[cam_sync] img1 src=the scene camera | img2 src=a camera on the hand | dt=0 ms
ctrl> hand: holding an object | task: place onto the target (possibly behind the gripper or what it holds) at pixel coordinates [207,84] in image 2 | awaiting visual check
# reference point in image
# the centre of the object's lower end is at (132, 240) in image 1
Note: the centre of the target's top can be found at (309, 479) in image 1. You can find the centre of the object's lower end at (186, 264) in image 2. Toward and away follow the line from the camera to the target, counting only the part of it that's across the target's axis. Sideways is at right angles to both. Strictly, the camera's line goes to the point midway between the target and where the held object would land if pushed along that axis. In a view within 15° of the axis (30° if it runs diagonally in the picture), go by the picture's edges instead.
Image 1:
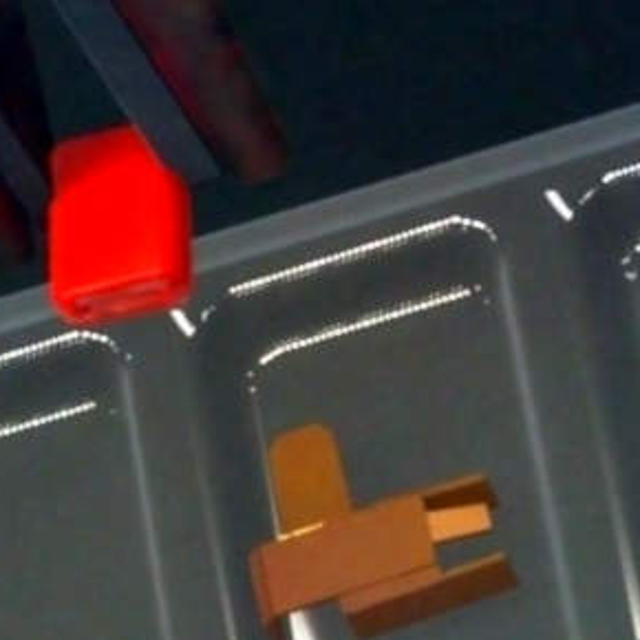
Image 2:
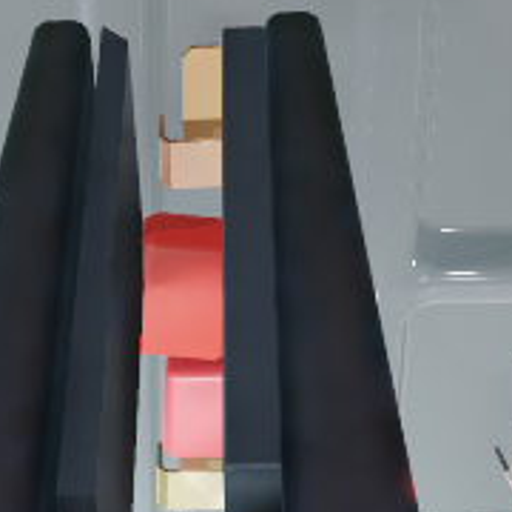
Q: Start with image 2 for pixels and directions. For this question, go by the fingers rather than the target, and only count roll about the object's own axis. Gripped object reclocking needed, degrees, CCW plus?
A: +10°

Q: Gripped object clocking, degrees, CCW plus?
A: -10°

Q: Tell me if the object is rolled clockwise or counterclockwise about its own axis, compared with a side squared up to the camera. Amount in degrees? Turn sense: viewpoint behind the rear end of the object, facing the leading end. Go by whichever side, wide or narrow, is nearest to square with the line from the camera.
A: Clockwise, 6°

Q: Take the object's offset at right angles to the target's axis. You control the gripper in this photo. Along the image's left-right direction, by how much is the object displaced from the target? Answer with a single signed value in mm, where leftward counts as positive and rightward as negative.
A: +2.2 mm

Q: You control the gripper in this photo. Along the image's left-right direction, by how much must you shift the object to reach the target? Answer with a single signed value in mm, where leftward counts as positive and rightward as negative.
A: -2.2 mm

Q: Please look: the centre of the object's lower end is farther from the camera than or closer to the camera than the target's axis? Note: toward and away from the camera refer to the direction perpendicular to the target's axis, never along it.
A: Closer

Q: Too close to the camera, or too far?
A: Too close.
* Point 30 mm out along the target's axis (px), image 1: (157, 227)
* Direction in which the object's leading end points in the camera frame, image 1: [0.33, 0.49, 0.81]
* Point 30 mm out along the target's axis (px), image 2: (215, 304)
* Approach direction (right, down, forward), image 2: [-0.07, -0.51, 0.86]
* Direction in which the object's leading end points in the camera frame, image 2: [-0.04, -0.53, 0.85]
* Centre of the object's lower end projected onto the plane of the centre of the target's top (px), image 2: (182, 69)
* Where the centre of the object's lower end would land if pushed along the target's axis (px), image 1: (271, 468)

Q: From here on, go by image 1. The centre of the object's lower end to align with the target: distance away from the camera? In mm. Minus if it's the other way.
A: -2.2

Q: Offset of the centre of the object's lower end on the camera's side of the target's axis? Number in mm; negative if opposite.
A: -2.2
